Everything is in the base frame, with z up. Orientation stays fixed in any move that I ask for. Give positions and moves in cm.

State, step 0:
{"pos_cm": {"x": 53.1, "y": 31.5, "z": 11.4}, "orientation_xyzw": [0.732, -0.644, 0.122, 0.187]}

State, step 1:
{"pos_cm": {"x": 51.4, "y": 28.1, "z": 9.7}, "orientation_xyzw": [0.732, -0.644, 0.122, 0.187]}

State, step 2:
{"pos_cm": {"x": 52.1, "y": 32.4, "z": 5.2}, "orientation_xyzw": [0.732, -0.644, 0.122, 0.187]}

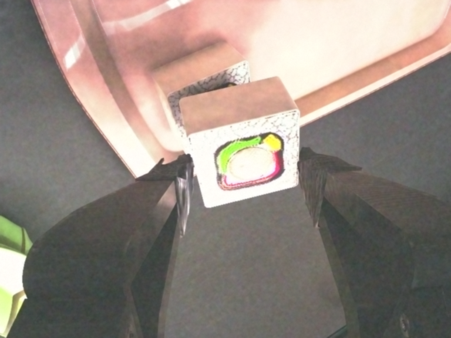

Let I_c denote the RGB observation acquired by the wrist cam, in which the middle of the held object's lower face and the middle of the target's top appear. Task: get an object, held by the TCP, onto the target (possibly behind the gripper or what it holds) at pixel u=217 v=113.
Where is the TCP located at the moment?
{"x": 52.1, "y": 32.4, "z": 5.2}
